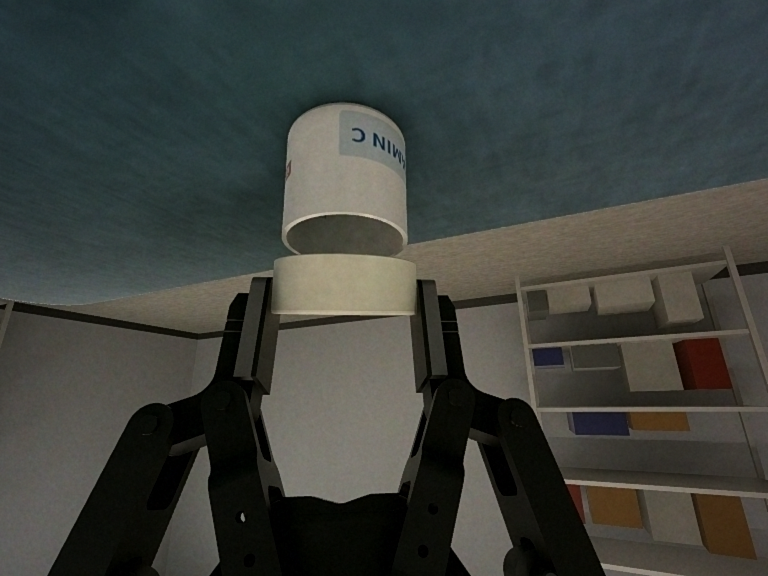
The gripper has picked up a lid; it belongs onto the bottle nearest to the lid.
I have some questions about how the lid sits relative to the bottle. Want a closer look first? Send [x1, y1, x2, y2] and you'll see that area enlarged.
[220, 120, 490, 390]
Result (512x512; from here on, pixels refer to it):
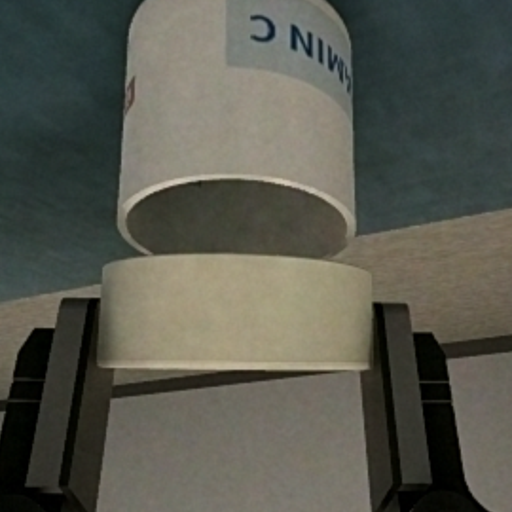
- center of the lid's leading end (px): (239, 273)
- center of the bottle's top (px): (238, 232)
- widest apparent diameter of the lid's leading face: 268 px
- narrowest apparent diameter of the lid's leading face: 35 px
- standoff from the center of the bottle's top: 9.1 mm
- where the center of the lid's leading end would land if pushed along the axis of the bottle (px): (240, 232)
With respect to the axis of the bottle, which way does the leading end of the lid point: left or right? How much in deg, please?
0°
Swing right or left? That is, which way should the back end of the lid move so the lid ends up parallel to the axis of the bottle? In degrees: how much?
0°
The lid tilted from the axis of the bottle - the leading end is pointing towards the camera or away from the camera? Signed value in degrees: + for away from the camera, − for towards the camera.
-14
